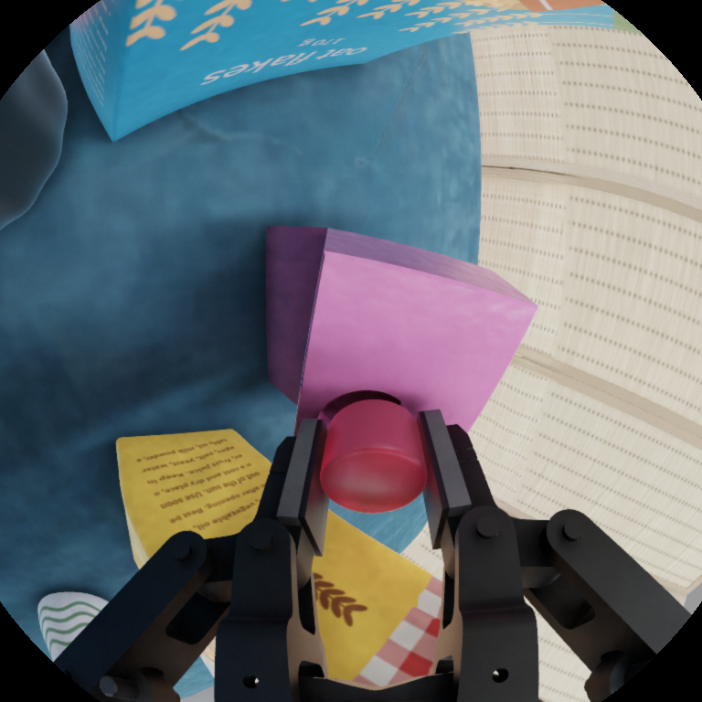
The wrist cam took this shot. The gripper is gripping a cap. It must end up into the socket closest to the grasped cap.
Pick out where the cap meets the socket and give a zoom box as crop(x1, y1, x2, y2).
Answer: crop(250, 350, 450, 550)
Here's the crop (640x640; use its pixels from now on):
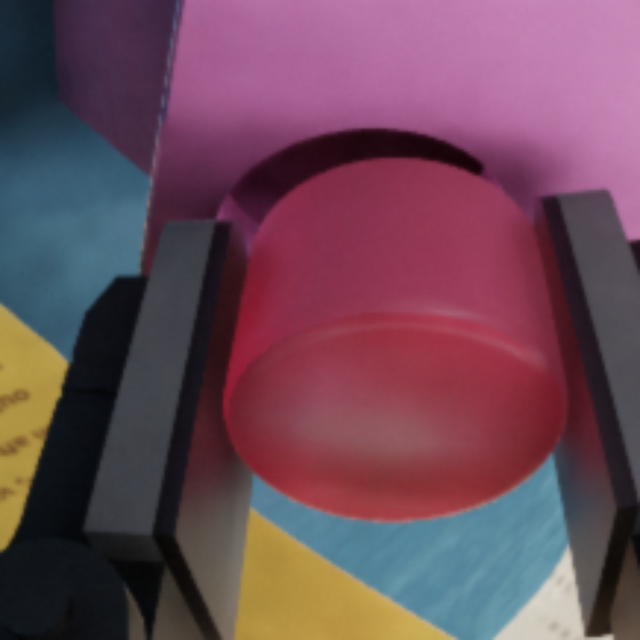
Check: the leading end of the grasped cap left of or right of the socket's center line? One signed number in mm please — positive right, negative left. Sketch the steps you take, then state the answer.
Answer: Leading end at (395,278), socket at (362,239)
Gap along the axis ≈ 5.5 mm
Pushed straight in, it lands at (390,238)
Its miss has a component of 27.2 px right
Scale that way ≈ 9.57 px/mm
Offset = 27.2 / 9.57 = 2.8 mm
=> +2.8
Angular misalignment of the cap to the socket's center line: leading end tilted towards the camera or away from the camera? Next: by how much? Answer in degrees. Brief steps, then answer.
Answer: Leading end at (395,278)
20 mm back along its center line: (395,428)
If it were straight, that would be at (417,447)
The difference has a component of 18.1 px towards the camera
At about 5.68 px/mm, that's 18.1 / 5.68 = 3.2 mm
Its tail end leans asin(3.2 / 20) = 9° that way, so its leading end points away from the camera
=> away, 9°
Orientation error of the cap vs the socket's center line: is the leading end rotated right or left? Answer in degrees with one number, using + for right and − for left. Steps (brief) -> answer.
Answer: Leading end at (395,278)
20 mm back along its center line: (395,428)
If it were straight, that would be at (417,447)
The difference has a component of 19.7 px left
At about 11.71 px/mm, that's 19.7 / 11.71 = 1.7 mm
Its tail end leans asin(1.7 / 20) = 5° that way, so its leading end points right
=> +5
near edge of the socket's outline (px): (348,129)
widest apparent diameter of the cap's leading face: 292 px
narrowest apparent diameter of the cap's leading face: 218 px
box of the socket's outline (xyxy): [214, 129, 509, 328]
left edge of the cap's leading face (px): (250,285)
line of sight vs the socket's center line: 48°
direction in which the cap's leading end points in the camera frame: [0.06, -0.41, 0.91]
